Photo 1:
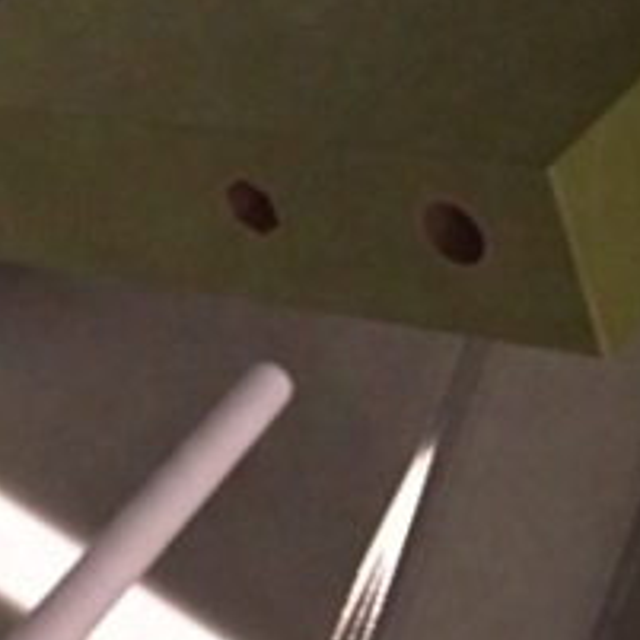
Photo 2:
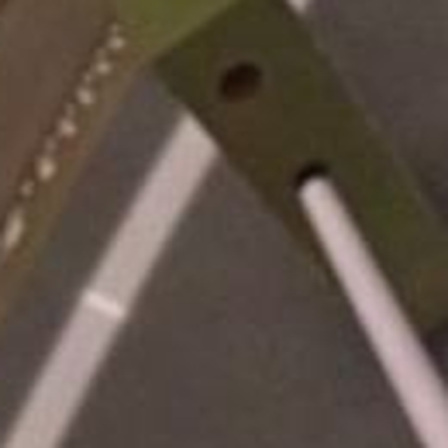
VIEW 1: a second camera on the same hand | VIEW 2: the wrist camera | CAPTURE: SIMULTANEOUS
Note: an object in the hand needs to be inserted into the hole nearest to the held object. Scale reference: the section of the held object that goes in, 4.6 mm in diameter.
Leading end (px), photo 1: (274, 377)
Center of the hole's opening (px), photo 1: (453, 233)
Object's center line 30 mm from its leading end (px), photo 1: (87, 593)
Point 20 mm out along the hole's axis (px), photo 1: (311, 372)
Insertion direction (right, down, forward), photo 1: [0.67, -0.66, 0.35]
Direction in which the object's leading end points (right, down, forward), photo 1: [0.57, -0.65, 0.50]
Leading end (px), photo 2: (315, 189)
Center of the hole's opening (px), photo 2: (240, 82)
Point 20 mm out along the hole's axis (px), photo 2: (298, 172)
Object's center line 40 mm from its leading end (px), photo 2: (419, 386)
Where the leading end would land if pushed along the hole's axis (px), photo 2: (254, 95)
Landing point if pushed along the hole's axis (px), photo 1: (423, 233)

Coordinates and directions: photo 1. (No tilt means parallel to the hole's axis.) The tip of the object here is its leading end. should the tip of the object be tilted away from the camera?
no

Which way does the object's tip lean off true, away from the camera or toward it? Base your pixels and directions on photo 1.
Away

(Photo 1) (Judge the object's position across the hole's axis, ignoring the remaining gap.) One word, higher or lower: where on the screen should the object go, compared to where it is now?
lower

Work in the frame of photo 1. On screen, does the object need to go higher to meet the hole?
No

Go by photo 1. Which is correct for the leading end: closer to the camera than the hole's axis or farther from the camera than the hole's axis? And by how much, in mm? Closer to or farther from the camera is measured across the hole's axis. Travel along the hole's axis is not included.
Farther, 3 mm

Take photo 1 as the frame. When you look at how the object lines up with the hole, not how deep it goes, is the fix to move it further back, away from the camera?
No
